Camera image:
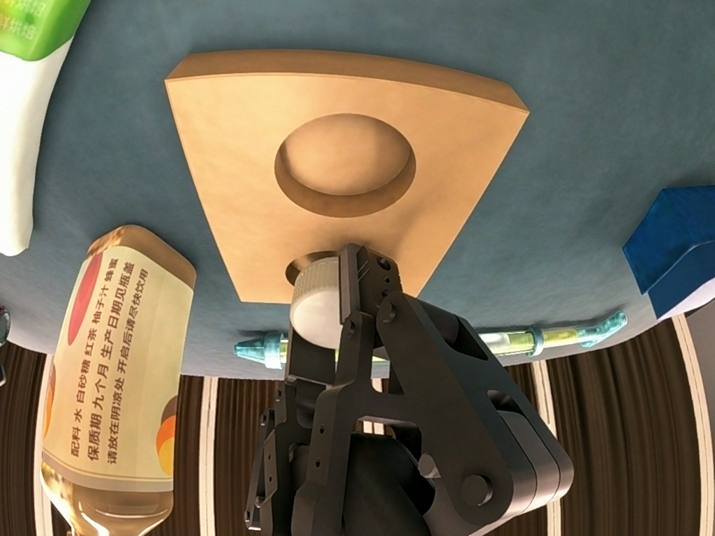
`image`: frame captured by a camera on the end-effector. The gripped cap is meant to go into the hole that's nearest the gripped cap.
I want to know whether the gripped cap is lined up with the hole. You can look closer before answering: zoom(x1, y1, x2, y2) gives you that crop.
zoom(240, 200, 460, 420)
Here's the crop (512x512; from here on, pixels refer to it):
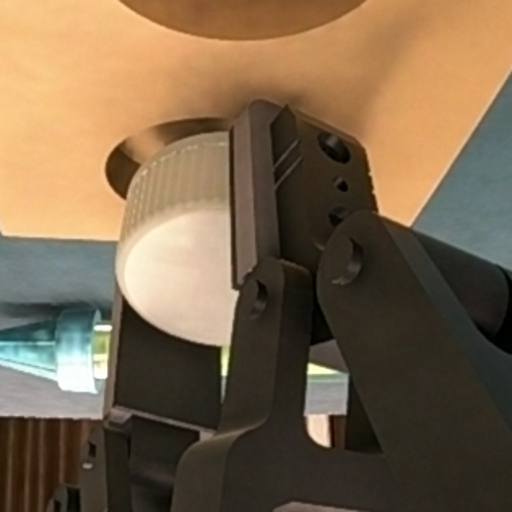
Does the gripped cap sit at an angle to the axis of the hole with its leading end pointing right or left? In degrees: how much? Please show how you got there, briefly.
Leading end at (231, 212)
10 mm back along its center line: (228, 250)
If it were straight, that would be at (231, 259)
The difference has a component of 3.0 px left
At about 5.3 px/mm, that's 3.0 / 5.3 = 0.6 mm
Its back end leans asin(0.6 / 10) = 3° that way, so its leading end points right
=> 3° right
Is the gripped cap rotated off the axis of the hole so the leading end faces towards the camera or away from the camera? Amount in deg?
19° away
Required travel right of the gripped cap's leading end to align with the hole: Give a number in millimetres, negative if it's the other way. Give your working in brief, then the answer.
Leading end at (231, 212), hole at (212, 176)
Gap along the axis ≈ 8.8 mm
Pushed straight in, it lands at (230, 173)
Its miss has a component of 18.4 px right
Scale that way ≈ 4.93 px/mm
Offset = 18.4 / 4.93 = 3.7 mm
=> -3.7
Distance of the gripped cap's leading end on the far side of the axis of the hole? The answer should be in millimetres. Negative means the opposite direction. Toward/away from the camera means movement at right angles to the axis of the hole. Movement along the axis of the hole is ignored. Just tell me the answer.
-1.2
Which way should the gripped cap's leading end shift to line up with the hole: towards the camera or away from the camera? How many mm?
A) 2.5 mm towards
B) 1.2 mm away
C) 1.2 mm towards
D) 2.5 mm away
B
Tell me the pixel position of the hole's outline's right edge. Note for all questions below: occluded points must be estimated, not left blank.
(319, 176)
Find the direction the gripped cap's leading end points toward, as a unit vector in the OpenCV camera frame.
[0.00, -0.65, 0.76]
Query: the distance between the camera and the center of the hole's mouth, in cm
15.2 cm
